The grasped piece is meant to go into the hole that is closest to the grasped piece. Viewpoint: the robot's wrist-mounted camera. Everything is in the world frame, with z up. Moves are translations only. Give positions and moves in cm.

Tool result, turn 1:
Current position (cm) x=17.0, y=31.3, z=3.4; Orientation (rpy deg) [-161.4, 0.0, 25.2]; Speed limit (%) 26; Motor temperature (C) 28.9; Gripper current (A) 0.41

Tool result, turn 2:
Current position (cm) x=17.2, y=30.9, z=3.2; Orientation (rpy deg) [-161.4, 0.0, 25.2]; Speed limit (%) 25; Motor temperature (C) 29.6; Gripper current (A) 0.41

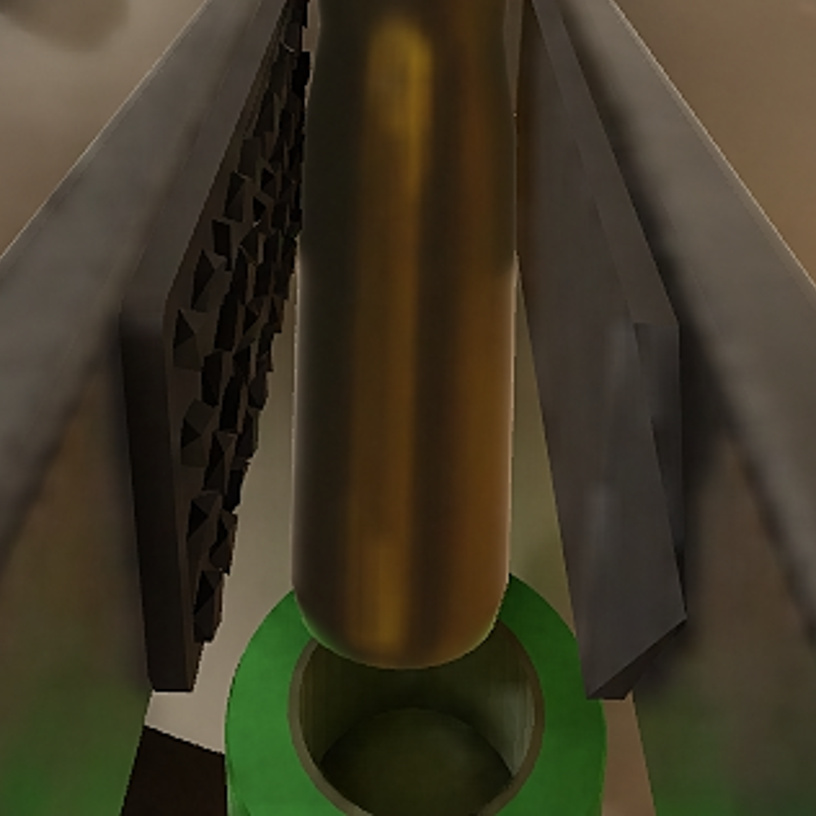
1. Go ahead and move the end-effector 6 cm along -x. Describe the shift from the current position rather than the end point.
x=-6.0, y=0.0, z=0.0
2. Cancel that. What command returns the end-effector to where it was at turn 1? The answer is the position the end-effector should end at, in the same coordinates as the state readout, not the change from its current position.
x=17.0, y=31.3, z=3.4
